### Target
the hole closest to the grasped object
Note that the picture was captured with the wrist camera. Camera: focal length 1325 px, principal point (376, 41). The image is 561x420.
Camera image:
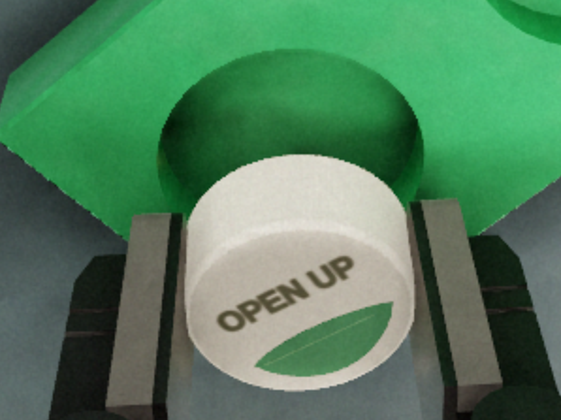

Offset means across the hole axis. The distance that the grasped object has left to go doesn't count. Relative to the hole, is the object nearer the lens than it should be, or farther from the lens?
Farther

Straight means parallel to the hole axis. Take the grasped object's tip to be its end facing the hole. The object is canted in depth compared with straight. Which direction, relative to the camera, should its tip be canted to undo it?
Away from the camera
